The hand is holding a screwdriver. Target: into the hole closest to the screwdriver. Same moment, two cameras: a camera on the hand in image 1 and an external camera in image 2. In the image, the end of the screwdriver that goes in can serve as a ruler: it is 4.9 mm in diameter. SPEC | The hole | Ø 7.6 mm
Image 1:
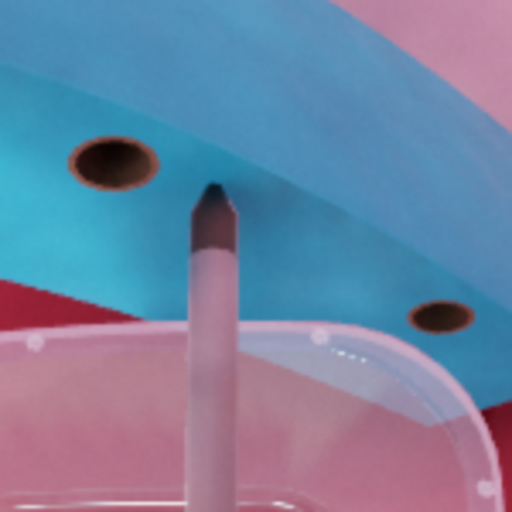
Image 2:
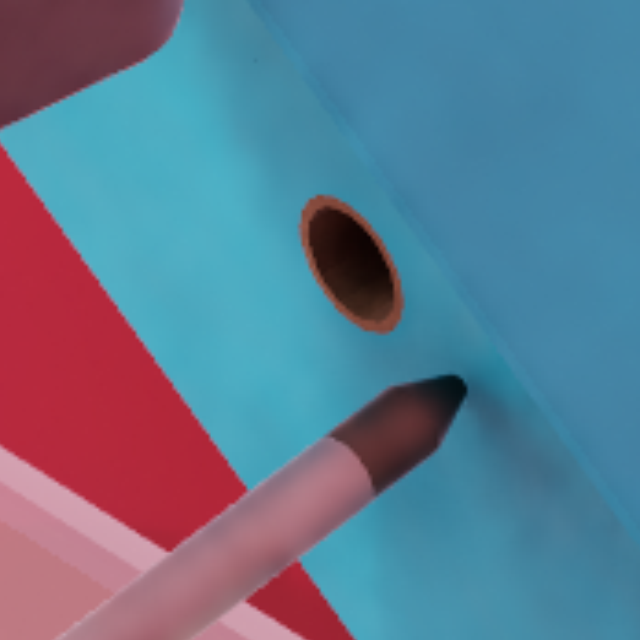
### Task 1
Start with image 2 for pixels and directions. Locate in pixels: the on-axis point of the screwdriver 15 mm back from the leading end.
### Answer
[273, 525]

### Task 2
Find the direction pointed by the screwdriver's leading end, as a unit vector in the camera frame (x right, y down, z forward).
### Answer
[0.72, -0.55, 0.43]

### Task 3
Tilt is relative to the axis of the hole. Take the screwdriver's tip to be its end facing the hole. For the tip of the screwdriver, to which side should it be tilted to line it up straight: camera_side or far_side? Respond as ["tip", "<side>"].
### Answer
["tip", "far_side"]

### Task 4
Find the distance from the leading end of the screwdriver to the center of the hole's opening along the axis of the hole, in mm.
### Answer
0.6

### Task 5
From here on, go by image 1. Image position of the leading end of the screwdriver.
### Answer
[214, 184]

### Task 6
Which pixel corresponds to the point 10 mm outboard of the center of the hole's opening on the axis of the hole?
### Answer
[106, 239]

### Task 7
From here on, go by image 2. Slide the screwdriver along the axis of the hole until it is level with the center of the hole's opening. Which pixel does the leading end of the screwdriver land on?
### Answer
[468, 377]

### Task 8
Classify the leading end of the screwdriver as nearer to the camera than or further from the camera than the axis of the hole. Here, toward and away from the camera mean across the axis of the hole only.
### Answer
nearer

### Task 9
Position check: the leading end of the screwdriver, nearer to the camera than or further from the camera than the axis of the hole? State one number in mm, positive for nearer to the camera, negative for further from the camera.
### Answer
4.7

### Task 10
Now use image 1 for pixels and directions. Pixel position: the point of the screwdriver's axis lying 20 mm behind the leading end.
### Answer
[212, 356]

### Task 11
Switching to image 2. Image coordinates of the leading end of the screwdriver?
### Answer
[460, 382]

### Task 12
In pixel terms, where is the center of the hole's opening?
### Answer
[351, 264]

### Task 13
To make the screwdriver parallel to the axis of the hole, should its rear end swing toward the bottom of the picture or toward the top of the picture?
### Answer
up

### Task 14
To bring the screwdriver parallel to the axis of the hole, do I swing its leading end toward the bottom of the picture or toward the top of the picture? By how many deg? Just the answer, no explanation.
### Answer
5° down

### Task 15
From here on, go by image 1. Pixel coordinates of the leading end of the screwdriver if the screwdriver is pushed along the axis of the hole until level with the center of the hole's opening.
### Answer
[214, 180]

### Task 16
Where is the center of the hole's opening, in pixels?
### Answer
[113, 164]

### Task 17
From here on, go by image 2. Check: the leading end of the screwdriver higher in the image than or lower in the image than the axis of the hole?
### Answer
lower

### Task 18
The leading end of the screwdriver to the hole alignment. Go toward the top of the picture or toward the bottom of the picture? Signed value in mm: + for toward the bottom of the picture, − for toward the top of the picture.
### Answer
-9.2
